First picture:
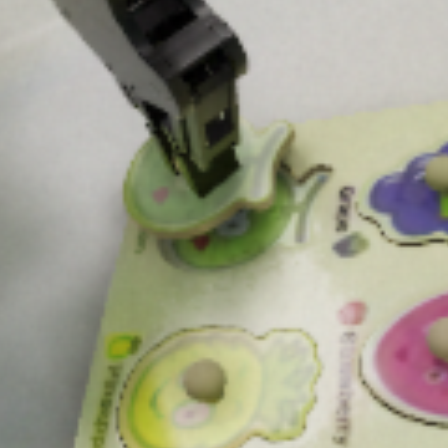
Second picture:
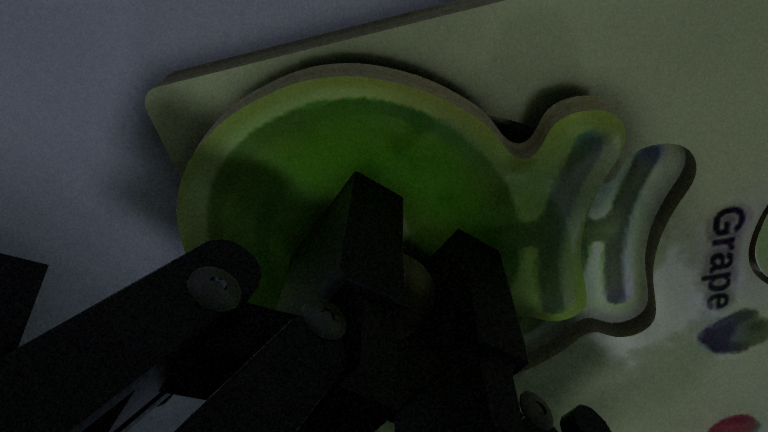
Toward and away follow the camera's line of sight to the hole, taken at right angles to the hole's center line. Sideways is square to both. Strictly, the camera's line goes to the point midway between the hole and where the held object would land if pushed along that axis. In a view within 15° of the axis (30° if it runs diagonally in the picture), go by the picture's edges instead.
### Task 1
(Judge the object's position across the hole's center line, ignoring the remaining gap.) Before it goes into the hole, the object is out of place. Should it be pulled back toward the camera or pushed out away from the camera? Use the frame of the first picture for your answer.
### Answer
Pulled back
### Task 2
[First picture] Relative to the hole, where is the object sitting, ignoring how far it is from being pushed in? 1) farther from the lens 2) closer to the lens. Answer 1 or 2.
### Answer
1
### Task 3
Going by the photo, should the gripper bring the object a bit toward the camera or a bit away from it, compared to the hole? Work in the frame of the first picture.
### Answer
A bit toward the camera, 18 mm.
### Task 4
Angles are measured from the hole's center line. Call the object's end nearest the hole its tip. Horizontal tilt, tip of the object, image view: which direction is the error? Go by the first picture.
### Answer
Right
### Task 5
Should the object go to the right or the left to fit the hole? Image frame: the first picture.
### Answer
It should go to the right.
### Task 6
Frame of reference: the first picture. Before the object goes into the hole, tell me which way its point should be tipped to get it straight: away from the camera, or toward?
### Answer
Toward
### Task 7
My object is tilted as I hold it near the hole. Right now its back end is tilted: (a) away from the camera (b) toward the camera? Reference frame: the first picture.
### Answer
b
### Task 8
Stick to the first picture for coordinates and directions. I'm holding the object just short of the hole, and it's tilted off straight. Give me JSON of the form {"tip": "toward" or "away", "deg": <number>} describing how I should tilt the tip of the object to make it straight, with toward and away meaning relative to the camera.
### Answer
{"tip": "toward", "deg": 5}
